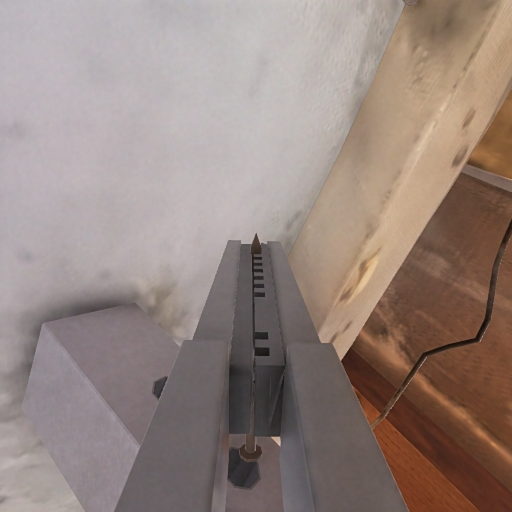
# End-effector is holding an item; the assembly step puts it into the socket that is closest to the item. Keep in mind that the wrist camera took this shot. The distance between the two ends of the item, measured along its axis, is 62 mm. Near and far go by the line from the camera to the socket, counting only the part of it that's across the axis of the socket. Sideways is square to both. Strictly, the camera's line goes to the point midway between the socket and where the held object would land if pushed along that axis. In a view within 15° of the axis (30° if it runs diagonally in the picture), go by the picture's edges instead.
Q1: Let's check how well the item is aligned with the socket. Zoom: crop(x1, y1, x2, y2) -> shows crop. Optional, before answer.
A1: crop(190, 322, 380, 512)
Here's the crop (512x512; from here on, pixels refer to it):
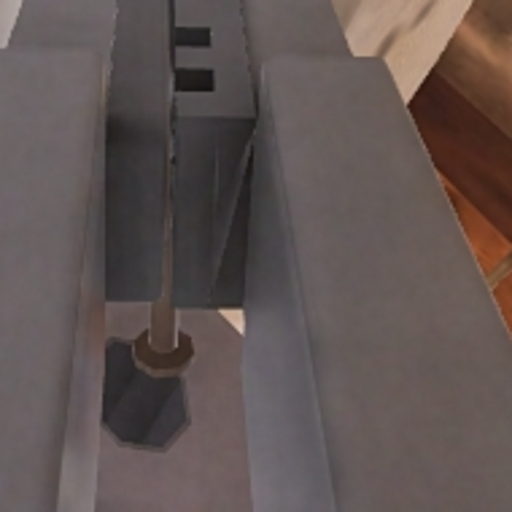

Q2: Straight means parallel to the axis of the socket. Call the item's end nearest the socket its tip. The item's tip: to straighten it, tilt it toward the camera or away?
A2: Away, by 2°.

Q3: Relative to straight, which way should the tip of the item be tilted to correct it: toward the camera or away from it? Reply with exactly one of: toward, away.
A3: away

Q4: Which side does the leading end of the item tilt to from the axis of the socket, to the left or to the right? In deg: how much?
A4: right, 25 degrees

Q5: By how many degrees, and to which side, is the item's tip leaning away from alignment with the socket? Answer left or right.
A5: 25 degrees, right

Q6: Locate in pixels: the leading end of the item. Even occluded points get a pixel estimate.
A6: (163, 355)

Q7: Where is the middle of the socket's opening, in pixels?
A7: (136, 392)

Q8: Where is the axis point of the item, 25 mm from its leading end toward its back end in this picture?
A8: (169, 129)

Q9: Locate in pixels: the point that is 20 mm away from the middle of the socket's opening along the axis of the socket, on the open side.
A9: (215, 261)

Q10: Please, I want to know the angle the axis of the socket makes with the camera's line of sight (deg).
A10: 42 degrees

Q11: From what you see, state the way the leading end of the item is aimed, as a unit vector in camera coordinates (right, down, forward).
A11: [-0.03, 0.99, 0.17]

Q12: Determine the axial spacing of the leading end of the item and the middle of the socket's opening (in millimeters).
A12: 6.1 mm

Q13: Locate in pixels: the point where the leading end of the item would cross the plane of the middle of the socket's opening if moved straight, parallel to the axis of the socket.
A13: (140, 392)
